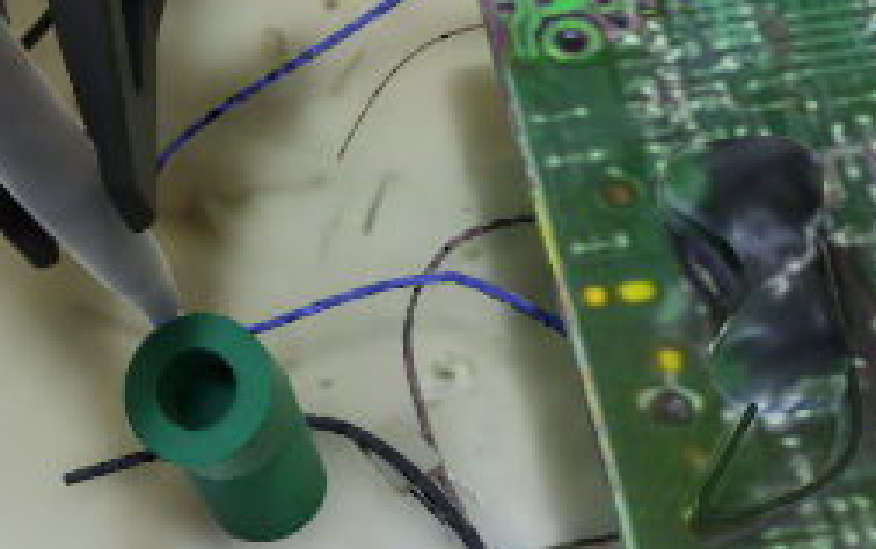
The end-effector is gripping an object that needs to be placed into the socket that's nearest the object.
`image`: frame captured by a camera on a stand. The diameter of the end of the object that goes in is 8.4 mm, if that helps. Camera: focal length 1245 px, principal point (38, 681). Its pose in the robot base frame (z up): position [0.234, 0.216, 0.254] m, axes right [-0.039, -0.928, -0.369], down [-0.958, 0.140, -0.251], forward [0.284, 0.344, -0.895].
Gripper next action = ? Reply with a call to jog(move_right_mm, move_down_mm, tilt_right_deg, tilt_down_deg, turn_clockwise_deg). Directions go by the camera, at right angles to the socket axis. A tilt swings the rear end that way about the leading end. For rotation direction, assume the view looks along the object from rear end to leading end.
jog(4.2, 13.4, -2, 3, 0)
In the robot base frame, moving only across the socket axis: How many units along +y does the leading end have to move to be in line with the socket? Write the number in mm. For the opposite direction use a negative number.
-1.9
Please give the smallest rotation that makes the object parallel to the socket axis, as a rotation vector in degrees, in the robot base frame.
[-2, -2, -1]
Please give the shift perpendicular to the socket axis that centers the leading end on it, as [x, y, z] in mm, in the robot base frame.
[-13.2, -1.9, -4.5]
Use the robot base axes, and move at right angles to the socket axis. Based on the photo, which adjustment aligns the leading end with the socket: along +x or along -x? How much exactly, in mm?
13.2 mm -x
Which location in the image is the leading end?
(164, 305)
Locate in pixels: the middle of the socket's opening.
(195, 389)
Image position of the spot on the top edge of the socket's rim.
(196, 348)
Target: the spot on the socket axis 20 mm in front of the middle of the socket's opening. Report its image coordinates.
(168, 370)
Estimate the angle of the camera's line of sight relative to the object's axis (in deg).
19
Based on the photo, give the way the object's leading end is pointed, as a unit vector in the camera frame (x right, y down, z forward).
[0.31, -0.03, 0.95]
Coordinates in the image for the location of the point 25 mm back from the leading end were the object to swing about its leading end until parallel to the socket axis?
(124, 269)
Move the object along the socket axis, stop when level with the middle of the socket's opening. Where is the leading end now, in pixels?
(172, 312)
